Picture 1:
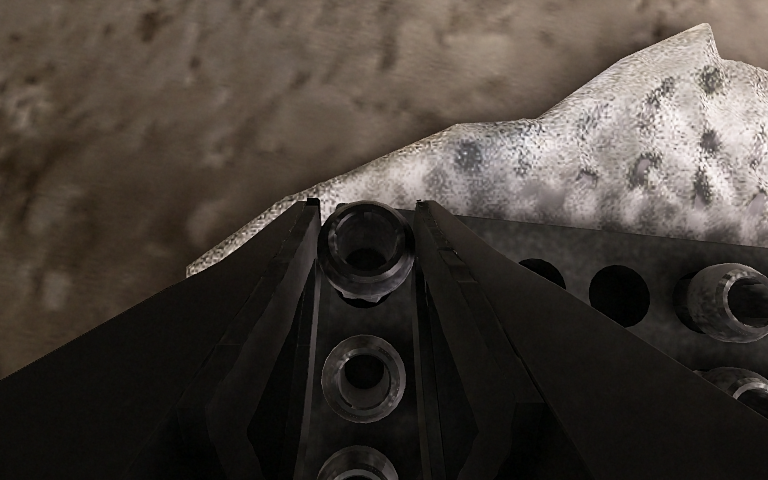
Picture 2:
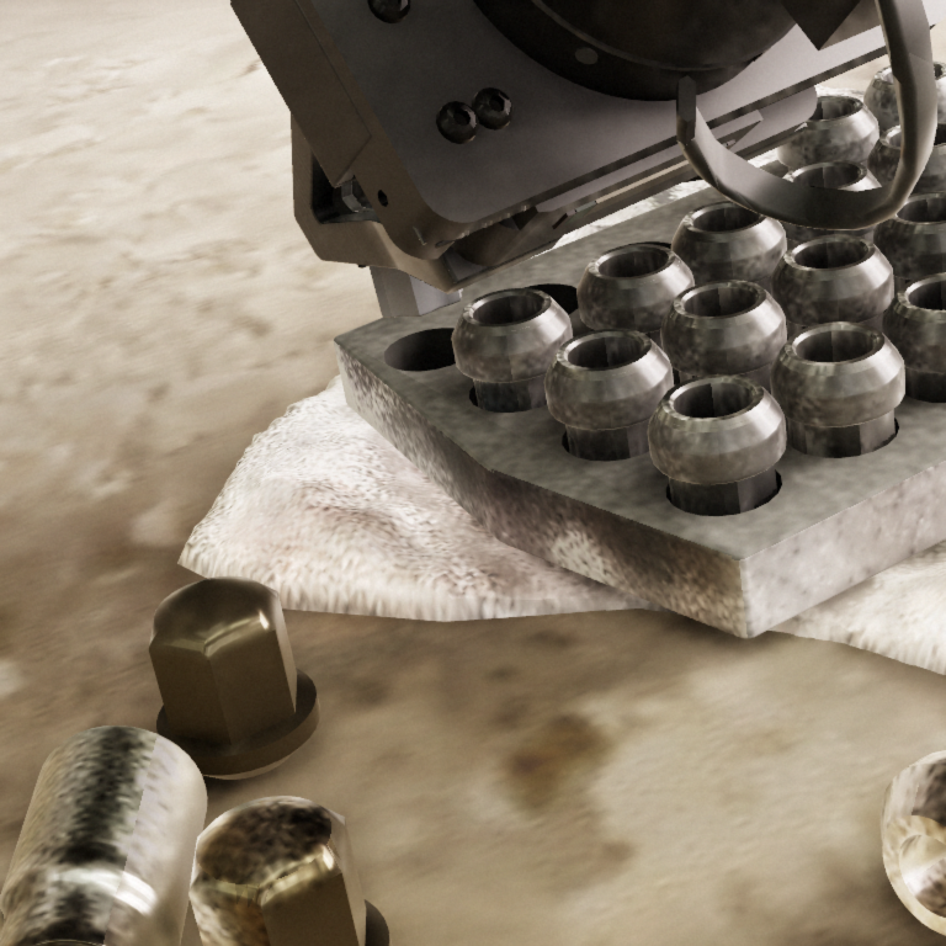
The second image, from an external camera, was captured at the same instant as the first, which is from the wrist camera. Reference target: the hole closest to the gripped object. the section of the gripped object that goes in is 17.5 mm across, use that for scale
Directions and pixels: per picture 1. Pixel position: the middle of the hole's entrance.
(364,276)
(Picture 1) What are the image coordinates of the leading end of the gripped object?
(365,272)
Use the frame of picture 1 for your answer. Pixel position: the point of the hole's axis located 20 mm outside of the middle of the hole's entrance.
(364,268)
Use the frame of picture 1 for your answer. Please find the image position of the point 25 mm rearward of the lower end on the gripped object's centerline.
(366,244)
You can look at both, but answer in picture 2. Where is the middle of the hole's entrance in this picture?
(431,349)
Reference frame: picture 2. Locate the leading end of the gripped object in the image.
(423,303)
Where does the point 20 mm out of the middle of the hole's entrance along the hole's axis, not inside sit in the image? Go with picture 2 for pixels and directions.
(413,253)
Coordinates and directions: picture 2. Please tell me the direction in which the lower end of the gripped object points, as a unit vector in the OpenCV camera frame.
[0.23, 0.91, 0.35]
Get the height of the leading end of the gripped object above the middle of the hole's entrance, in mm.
9.7 mm
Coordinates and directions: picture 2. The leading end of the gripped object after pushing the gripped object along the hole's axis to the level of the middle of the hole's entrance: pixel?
(431,349)
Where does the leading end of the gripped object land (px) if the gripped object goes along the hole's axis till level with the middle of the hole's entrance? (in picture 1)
(364,276)
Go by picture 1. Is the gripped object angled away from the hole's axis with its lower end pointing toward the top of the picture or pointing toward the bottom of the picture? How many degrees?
down, 8°
